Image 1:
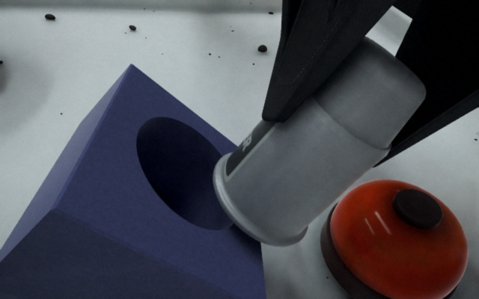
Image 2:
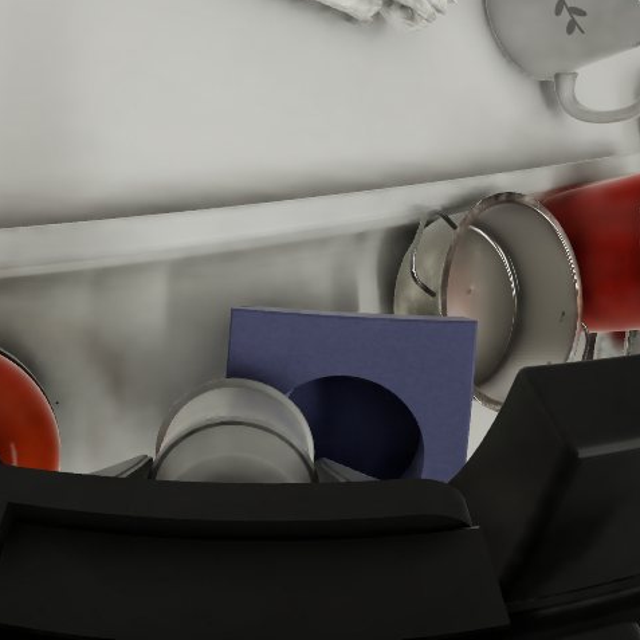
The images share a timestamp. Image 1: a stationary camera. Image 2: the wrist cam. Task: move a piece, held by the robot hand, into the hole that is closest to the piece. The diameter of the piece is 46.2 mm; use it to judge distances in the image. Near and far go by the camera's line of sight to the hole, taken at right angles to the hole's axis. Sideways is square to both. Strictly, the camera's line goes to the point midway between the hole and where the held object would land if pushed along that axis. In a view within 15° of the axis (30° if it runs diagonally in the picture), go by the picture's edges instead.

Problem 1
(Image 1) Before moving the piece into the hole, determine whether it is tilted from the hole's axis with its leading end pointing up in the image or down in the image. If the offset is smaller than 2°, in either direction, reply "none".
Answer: Down
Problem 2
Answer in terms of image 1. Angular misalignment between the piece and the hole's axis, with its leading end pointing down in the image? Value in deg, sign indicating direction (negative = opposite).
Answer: 10
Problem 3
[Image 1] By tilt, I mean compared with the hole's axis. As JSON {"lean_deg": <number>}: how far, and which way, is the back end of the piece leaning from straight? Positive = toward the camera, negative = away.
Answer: {"lean_deg": 9}
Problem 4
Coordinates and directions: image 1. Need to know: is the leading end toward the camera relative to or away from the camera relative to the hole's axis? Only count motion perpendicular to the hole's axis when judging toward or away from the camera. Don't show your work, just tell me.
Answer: Away
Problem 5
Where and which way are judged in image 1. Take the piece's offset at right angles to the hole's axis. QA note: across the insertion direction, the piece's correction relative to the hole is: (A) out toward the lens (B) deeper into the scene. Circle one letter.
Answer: A
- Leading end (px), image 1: (260, 197)
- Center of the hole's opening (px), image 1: (193, 169)
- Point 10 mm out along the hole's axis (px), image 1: (211, 154)
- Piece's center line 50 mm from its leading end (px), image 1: (345, 110)
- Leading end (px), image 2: (234, 452)
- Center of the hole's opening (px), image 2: (339, 456)
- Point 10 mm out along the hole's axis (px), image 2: (336, 464)
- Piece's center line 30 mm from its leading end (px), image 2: (233, 477)
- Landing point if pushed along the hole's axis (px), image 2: (240, 447)
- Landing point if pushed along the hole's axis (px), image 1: (248, 205)
